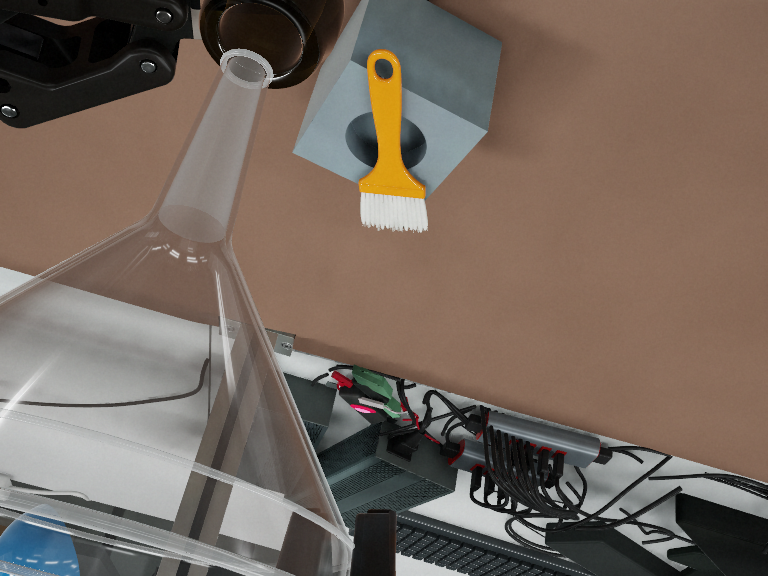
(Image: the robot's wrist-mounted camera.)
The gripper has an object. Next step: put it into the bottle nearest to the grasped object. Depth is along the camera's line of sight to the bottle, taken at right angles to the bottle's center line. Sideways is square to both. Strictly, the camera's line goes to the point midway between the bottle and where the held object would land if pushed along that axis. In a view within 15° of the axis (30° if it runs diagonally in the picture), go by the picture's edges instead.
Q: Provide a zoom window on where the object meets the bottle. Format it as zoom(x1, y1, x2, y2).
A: zoom(70, 0, 360, 290)
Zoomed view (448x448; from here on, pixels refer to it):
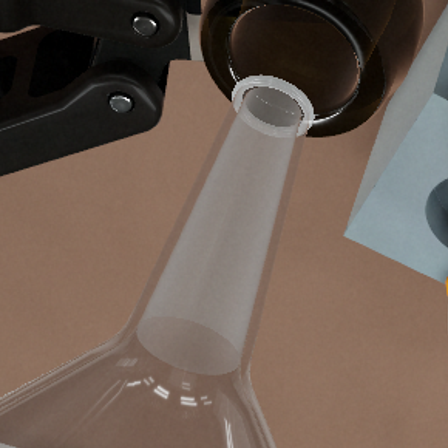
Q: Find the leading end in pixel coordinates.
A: (274, 103)
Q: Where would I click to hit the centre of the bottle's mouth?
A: (292, 64)
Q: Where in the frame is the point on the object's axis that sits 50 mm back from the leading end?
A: (170, 392)
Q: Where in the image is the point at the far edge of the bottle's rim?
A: (273, 110)
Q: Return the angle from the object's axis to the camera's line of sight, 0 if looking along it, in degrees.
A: 52°
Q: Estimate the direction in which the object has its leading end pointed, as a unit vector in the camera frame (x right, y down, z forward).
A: [0.20, -0.87, 0.46]
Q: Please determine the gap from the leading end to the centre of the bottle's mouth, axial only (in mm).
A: 6 mm
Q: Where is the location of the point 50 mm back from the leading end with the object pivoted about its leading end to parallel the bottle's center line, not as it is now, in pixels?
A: (166, 366)
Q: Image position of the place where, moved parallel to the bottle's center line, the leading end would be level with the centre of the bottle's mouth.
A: (284, 78)
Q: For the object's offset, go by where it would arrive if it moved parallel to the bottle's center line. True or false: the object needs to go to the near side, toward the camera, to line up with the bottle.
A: True
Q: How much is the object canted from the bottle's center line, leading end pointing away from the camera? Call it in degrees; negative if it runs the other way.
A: -7
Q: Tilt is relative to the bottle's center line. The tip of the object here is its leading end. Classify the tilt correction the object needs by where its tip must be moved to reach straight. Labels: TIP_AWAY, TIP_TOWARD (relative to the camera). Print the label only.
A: TIP_AWAY
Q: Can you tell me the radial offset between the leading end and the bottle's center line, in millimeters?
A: 3 mm
